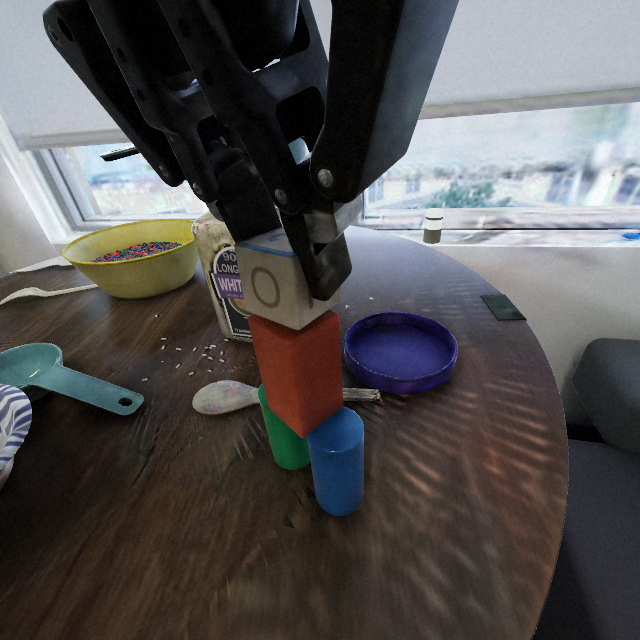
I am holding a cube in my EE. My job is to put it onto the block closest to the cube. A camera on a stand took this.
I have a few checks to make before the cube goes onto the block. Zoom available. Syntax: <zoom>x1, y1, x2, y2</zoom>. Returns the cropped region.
<zoom>210, 190, 360, 340</zoom>
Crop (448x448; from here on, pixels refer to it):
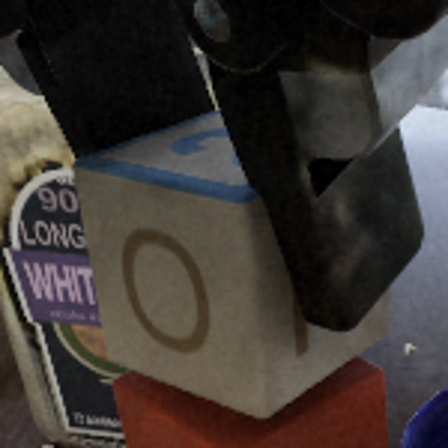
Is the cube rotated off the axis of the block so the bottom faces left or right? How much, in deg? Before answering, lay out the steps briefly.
Bottom at [252, 348]
30 mm back along its center line: [232, 148]
If it were straight, that would be at [225, 152]
The difference has a component of 7.3 px right
At about 7.61 px/mm, that's 7.3 / 7.61 = 1.0 mm
Its rear end leans asin(1.0 / 30) = 2° that way, so its bottom points left
Final answer: left, 2 degrees
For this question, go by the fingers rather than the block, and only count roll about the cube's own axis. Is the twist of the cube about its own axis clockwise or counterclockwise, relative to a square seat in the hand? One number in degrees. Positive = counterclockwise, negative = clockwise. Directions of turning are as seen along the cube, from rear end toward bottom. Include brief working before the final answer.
Across its bottom, its midline runs from [178, 323] to [334, 375]
Square in the fingers, that would run from [182, 321] to [331, 377]
So it's rolled about 3° counterclockwise
Final answer: 3
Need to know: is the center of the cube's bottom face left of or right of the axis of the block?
right
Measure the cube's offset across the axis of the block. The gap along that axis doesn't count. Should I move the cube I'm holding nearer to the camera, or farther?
I should move it nearer.
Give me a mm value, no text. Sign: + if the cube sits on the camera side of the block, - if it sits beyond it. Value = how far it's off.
-2.6
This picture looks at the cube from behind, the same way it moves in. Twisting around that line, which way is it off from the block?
Counterclockwise.
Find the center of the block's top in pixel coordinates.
[246, 372]
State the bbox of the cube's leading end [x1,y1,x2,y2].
[104, 288, 395, 425]
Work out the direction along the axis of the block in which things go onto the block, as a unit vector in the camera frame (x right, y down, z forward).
[0.07, 0.83, 0.55]
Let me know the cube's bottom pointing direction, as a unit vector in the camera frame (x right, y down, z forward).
[0.05, 0.86, 0.51]
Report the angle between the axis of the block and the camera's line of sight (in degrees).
58 degrees
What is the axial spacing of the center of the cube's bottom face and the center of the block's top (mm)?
2.4 mm
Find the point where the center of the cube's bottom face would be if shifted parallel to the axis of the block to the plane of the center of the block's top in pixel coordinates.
[253, 362]
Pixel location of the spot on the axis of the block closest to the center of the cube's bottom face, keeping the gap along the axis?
[244, 358]
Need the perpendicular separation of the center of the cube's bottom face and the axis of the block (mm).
2.9 mm
